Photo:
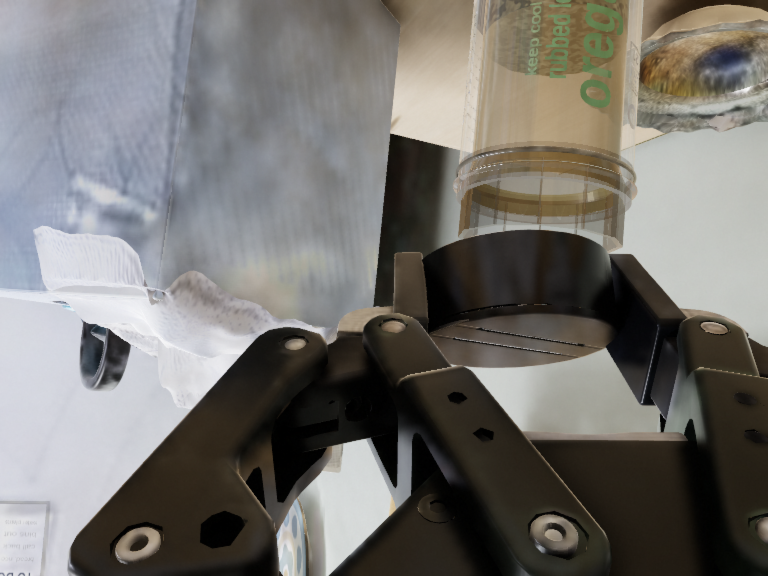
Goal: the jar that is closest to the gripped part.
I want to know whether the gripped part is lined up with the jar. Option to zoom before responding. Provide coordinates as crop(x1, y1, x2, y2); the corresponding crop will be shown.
crop(290, 50, 740, 500)
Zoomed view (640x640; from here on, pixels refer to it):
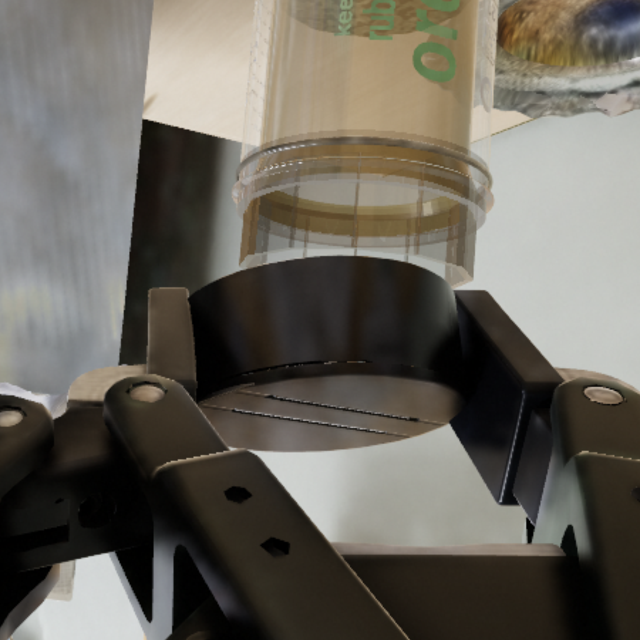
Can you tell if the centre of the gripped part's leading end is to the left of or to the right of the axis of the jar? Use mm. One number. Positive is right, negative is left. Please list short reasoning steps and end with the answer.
Leading end at (311, 315), jar at (352, 273)
Gap along the axis ≈ 10.1 mm
Pushed straight on, it lands at (316, 261)
Its miss has a component of 37.2 px left
Scale that way ≈ 5.43 px/mm
Offset = 37.2 / 5.43 = 6.9 mm
Answer: -6.9
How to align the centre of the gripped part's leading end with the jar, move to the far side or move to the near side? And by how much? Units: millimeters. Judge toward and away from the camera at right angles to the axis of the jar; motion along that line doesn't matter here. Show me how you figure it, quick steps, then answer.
Leading end at (311, 315), jar at (352, 273)
Gap along the axis ≈ 10.1 mm
Pushed straight on, it lands at (316, 261)
Its miss has a component of 10.2 px to the near side
Scale that way ≈ 1.13 px/mm
Offset = 10.2 / 1.13 = 9.0 mm
Answer: far side, 9.0 mm
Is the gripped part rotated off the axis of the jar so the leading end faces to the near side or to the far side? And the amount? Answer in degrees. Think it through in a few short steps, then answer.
If it were straight, the gripped part would be seen about 81° from end-on
It's seen about 68° from end-on
Its tail end leans 81 - 68 = 13° to the near side, so its leading end points to the far side
Answer: far side, 13°
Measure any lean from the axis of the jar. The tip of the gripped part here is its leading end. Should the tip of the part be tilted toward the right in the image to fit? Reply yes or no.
yes
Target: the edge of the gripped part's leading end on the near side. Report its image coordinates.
(307, 256)
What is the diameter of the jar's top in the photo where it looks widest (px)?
233 px
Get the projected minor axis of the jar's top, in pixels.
47 px
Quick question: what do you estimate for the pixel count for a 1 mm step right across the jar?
5.3
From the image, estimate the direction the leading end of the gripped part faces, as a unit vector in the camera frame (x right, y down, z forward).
[-0.01, -0.93, 0.36]
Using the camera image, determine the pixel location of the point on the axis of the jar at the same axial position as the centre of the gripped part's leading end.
(348, 325)
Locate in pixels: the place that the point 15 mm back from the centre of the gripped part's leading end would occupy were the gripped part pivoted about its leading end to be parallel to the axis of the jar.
(304, 396)
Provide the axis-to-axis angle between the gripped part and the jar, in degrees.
16°
